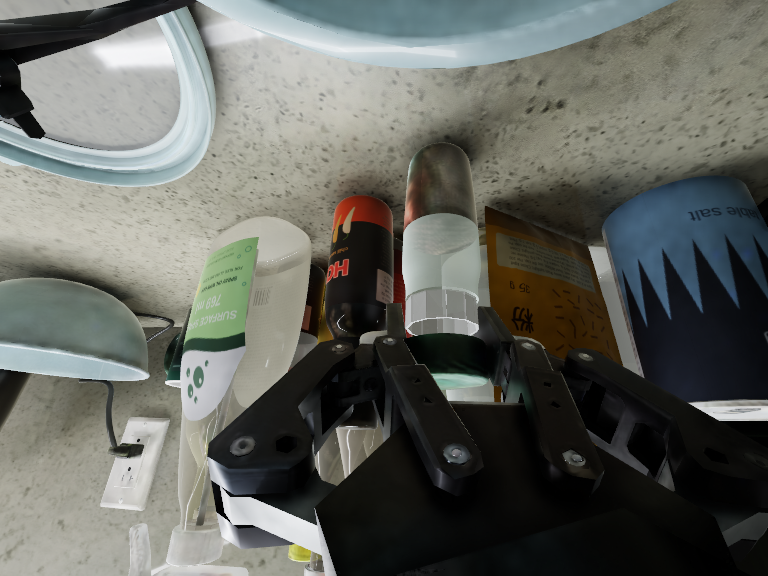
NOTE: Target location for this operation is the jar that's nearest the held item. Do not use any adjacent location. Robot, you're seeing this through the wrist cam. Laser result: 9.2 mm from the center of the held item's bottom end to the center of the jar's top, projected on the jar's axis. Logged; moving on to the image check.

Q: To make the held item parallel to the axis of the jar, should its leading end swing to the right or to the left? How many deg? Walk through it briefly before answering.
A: Leading end at [440, 345]
10 mm back along its center line: [441, 366]
If it were straight, that would be at [441, 366]
The difference has a component of 0.7 px to the right
At about 2.19 px/mm, that's 0.7 / 2.19 = 0.3 mm
Its rear end leans asin(0.3 / 10) = 2° that way, so its leading end points to the left
So: right, 2°
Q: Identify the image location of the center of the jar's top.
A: [442, 329]
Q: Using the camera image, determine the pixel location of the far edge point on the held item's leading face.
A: [441, 356]
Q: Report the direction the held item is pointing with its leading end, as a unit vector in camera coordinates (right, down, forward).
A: [0.02, -0.90, 0.43]
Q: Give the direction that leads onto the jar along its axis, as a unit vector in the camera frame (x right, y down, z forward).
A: [0.05, -0.91, 0.42]
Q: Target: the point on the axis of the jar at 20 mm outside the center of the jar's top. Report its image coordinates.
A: [443, 370]
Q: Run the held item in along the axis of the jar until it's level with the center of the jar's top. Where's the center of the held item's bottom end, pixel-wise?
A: [440, 327]
